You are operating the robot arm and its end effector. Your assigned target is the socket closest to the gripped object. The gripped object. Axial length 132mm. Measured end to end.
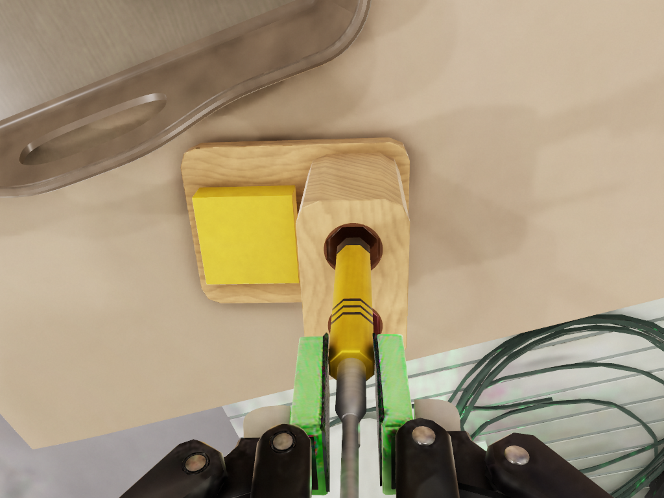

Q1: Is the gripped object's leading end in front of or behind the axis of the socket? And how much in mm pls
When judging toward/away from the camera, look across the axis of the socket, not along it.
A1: 2 mm in front
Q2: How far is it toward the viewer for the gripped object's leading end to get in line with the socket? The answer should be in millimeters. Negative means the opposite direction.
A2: -2
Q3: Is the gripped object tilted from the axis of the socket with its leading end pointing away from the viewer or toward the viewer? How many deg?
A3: 1° away
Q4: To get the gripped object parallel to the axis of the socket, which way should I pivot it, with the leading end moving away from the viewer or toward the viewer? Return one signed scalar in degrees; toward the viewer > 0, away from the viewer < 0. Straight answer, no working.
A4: 1
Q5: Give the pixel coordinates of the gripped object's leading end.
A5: [353, 251]
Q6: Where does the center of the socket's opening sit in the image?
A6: [353, 249]
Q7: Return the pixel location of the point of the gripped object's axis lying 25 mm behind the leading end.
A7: [353, 281]
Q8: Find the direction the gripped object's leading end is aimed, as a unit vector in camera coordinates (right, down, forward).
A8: [0.04, -0.44, 0.90]
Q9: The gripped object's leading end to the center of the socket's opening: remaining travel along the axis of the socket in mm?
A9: 4 mm
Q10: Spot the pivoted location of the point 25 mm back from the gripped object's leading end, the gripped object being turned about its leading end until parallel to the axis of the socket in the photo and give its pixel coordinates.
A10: [353, 282]
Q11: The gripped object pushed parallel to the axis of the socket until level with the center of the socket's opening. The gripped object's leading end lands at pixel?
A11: [353, 246]
